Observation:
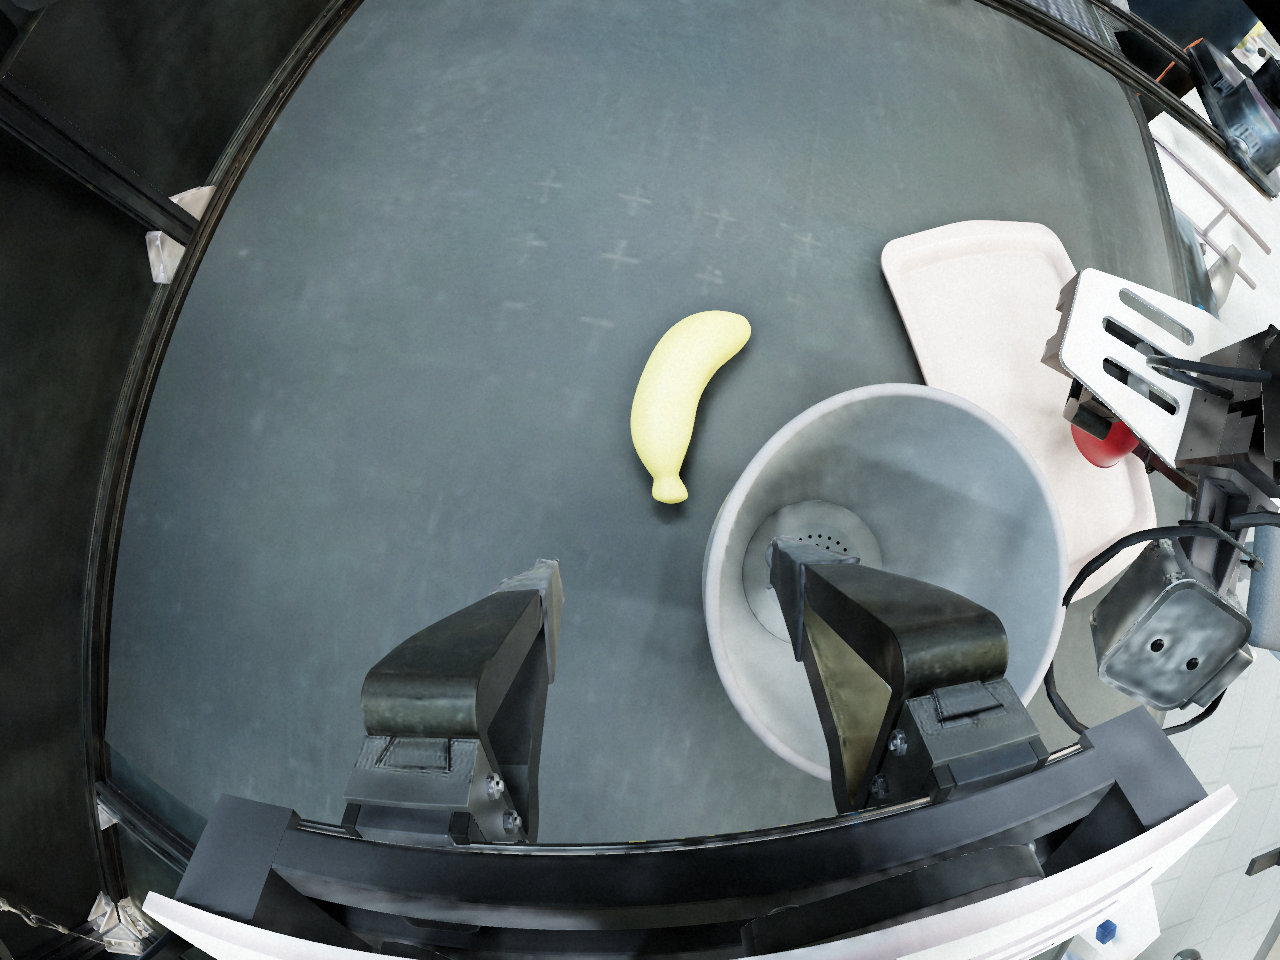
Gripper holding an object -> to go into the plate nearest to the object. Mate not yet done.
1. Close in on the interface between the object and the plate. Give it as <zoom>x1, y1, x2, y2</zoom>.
<zoom>510, 0, 1280, 770</zoom>
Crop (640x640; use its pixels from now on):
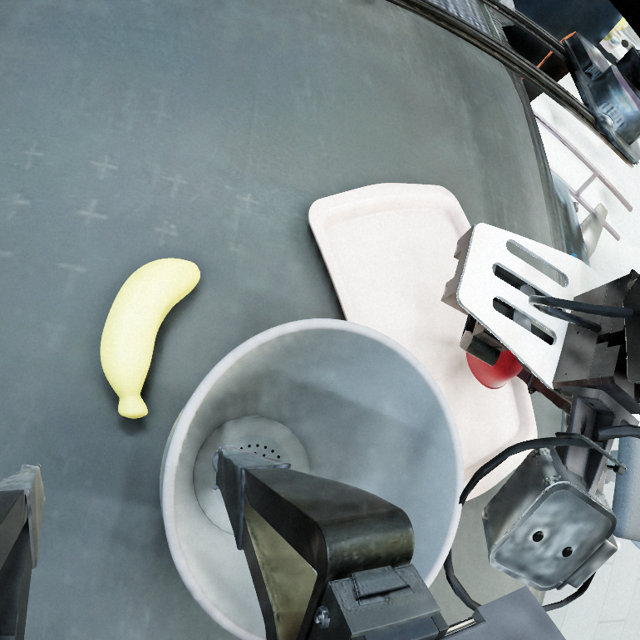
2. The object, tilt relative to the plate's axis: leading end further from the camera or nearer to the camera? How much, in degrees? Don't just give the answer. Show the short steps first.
If it were straight, the object would be seen about 47° from end-on
It's seen about 37° from end-on
Its tail end leans 47 - 37 = 10° nearer to the camera, so its leading end points further from the camera
Final answer: further, 10°
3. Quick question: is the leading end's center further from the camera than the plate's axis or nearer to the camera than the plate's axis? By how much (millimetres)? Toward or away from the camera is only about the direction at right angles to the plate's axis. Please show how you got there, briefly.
Leading end at (488, 358), plate at (446, 330)
Gap along the axis ≈ 11.8 mm
Pushed straight in, it lands at (477, 361)
Its miss has a component of 20.9 px further from the camera
Scale that way ≈ 0.95 px/mm
Offset = 20.9 / 0.95 = 22.0 mm
Final answer: further, 22.0 mm
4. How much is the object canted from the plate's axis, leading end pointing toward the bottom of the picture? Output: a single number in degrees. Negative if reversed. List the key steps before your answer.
Leading end at (488, 358)
10 mm back along its center line: (495, 353)
If it were straight, that would be at (498, 355)
The difference has a component of 2.6 px toward the top of the picture
At about 1.52 px/mm, that's 2.6 / 1.52 = 1.7 mm
Its tail end leans asin(1.7 / 10) = 10° that way, so its leading end points toward the bottom of the picture
Final answer: 10
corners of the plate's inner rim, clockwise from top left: (311, 208), (452, 191), (538, 440), (410, 511)
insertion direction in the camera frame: [0.03, 0.12, 0.99]
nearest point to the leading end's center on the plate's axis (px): (456, 326)
